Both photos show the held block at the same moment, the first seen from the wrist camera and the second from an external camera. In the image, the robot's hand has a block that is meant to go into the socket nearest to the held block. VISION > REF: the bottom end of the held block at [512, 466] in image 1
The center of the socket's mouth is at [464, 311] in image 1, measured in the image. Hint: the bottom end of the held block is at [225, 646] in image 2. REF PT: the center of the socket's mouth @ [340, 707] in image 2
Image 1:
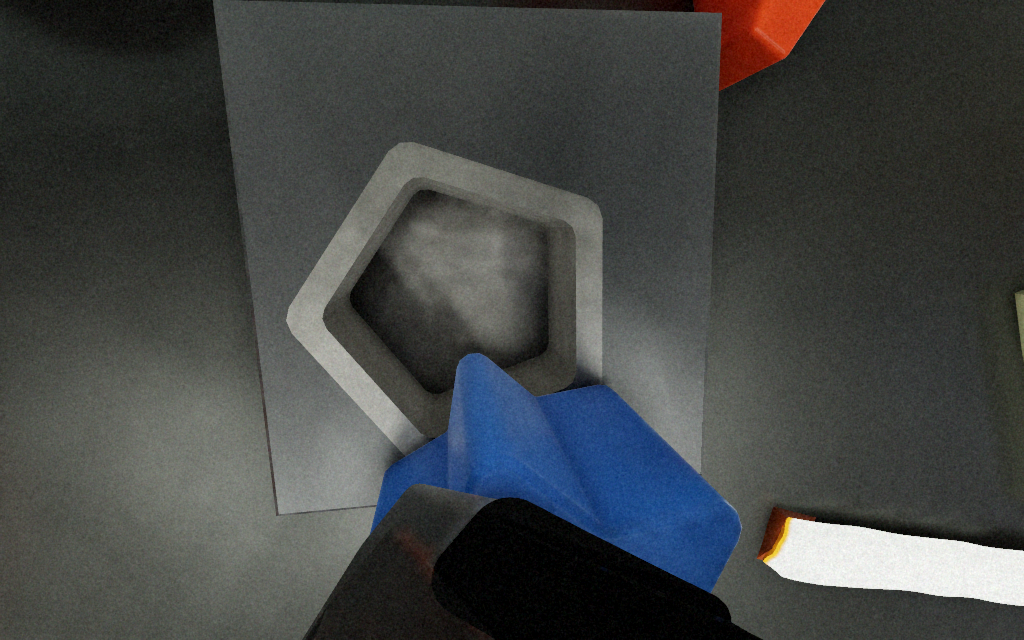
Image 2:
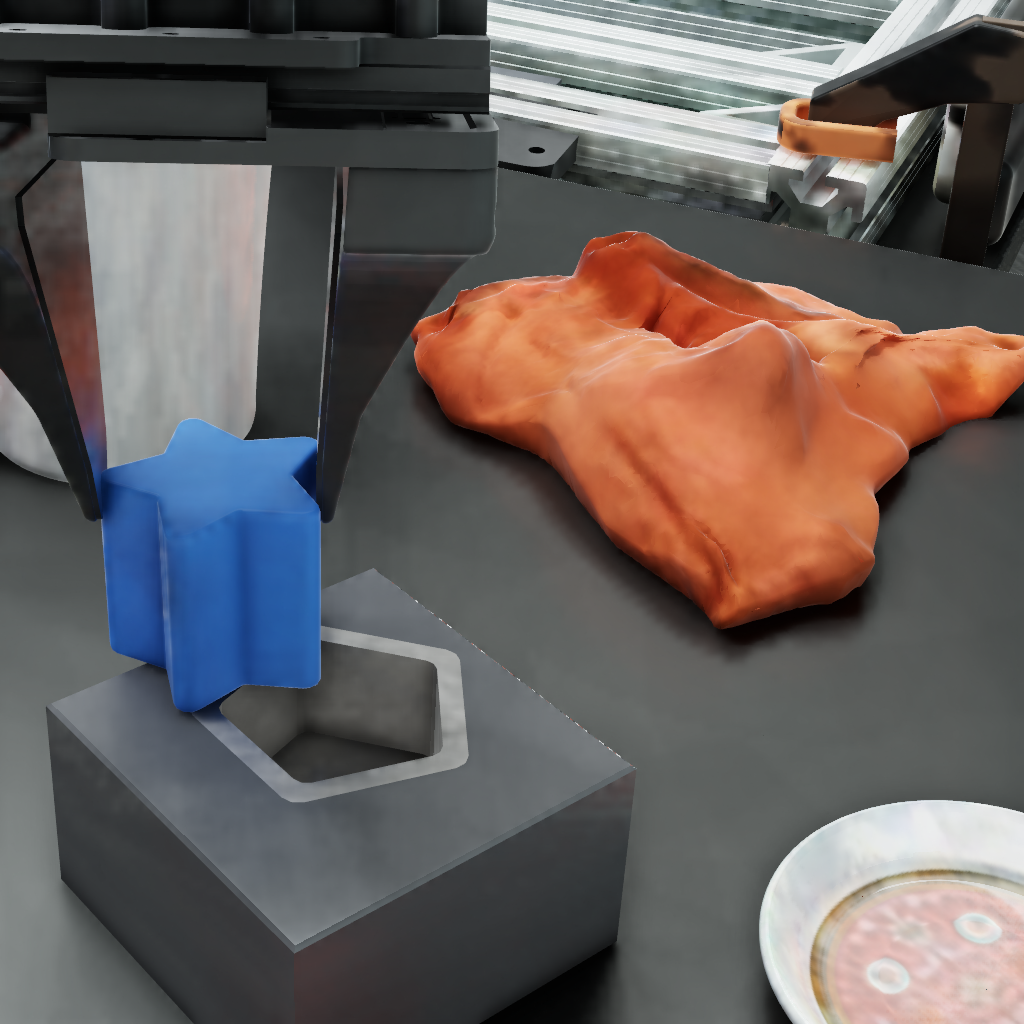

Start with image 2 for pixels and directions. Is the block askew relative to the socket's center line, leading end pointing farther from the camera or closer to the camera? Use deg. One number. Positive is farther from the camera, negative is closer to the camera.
-1

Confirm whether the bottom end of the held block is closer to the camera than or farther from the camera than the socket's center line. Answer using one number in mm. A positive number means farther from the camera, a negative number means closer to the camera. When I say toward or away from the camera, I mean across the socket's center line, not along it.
19

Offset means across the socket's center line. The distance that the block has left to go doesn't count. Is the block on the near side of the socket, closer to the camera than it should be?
No

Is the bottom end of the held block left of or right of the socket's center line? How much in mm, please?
Left, 22 mm

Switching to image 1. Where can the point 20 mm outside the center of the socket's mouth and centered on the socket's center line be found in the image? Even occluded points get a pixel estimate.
[470, 336]

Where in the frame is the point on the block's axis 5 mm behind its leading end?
[516, 480]

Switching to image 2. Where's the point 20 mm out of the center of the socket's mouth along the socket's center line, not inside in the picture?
[340, 622]

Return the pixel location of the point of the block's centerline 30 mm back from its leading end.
[221, 518]

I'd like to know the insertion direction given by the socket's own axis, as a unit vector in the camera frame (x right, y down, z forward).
[-0.05, 0.84, 0.55]

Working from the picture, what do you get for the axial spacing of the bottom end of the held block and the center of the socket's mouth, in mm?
1 mm

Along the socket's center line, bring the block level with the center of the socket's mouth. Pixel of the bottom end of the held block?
[225, 648]

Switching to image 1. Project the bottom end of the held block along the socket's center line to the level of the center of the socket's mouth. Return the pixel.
[512, 465]

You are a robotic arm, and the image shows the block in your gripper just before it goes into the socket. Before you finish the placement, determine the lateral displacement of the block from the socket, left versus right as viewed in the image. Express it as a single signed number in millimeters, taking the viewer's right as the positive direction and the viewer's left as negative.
+1 mm

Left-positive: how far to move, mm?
1 mm
